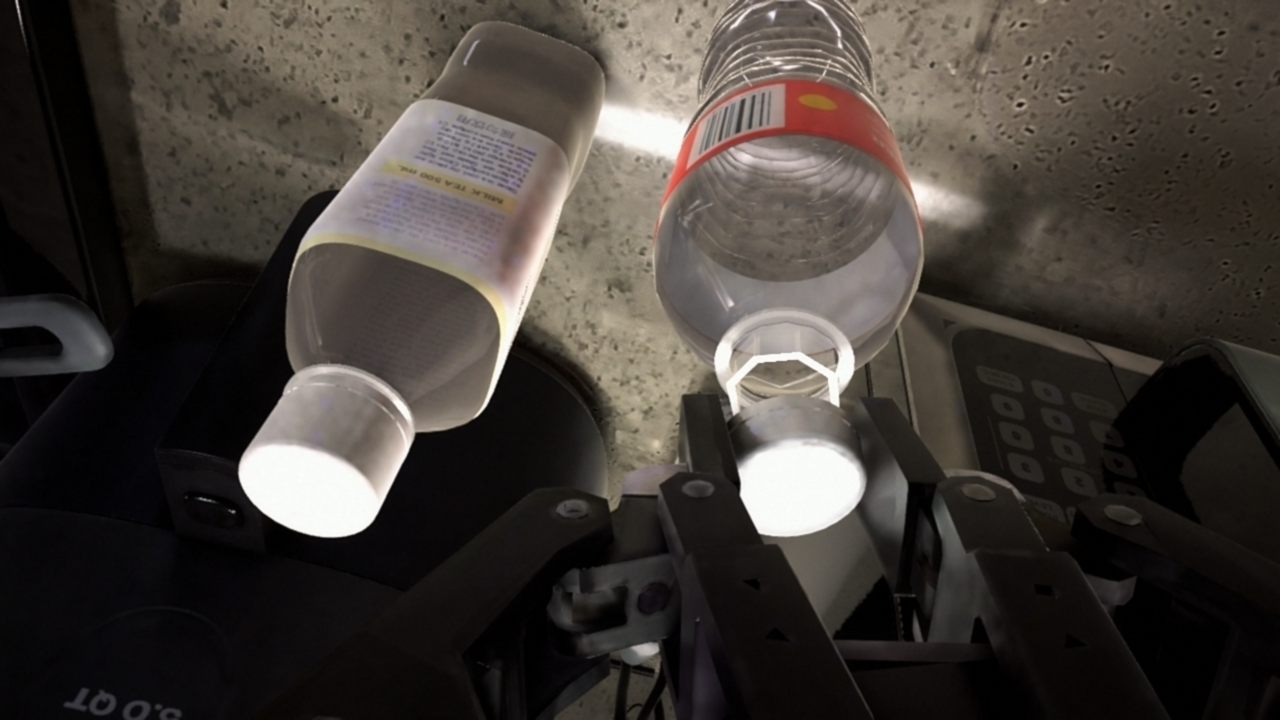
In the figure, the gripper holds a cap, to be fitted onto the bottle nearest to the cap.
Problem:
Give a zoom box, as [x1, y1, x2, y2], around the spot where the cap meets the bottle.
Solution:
[680, 330, 930, 580]
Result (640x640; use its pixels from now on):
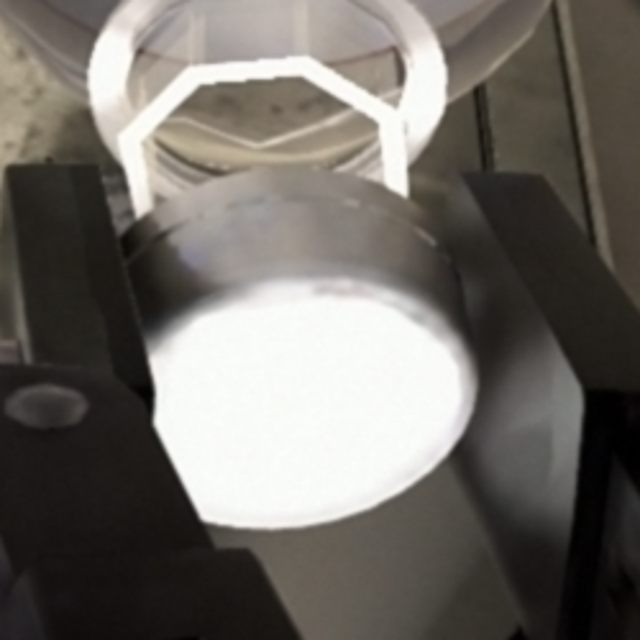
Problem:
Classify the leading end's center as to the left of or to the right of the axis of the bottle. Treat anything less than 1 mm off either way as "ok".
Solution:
ok
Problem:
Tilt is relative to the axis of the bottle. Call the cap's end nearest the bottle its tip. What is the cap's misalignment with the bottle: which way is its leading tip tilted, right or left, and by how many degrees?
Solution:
Left, 8 degrees
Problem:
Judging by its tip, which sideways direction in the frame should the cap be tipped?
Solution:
Right
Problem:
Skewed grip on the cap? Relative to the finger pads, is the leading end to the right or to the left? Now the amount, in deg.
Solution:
1° left
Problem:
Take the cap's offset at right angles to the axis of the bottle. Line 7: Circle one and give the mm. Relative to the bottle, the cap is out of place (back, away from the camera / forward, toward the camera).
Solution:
Back, away from the camera, 4.2 mm
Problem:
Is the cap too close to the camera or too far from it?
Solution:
Too far
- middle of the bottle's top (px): (265, 169)
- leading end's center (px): (268, 301)
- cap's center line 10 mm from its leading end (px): (288, 399)
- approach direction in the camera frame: [0.13, -0.63, 0.76]
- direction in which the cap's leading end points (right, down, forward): [-0.01, -0.63, 0.78]
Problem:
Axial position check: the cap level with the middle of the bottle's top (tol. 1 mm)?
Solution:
no
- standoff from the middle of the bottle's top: 10.5 mm
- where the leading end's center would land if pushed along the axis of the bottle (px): (268, 208)
